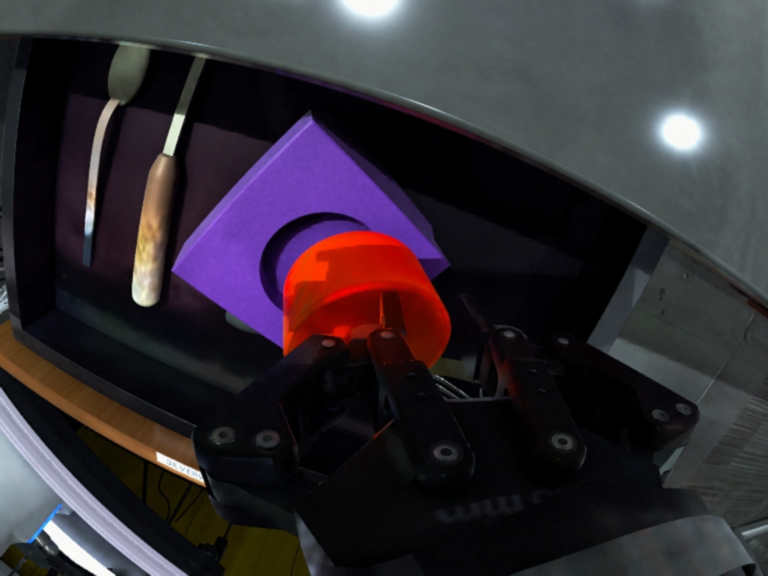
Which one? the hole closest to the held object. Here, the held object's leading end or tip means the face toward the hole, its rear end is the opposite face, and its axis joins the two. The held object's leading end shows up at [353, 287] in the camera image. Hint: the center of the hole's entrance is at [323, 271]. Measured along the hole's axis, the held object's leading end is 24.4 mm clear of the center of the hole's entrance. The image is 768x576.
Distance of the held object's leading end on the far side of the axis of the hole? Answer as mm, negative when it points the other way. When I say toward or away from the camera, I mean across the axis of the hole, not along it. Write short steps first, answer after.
Leading end at [353, 287], hole at [323, 271]
Gap along the axis ≈ 24.4 mm
Pushed straight in, it lands at [346, 257]
Its miss has a component of 9.4 px nearer to the camera
Scale that way ≈ 1.86 px/mm
Offset = 9.4 / 1.86 = 5.1 mm
=> -5.1
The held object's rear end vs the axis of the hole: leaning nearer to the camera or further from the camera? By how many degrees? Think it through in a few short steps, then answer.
If it were straight, the held object would be seen about 35° from end-on
It's seen about 42° from end-on
Its rear end leans 42 - 35 = 7° further from the camera, so its leading end points nearer to the camera
=> 7 deg further
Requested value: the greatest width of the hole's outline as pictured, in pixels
128
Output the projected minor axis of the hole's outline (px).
109
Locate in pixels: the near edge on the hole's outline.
[312, 213]
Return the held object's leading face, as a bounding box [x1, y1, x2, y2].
[284, 229, 419, 334]
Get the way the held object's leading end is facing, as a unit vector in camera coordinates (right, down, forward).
[-0.23, -0.65, 0.73]
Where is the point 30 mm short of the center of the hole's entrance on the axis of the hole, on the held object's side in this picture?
[329, 310]
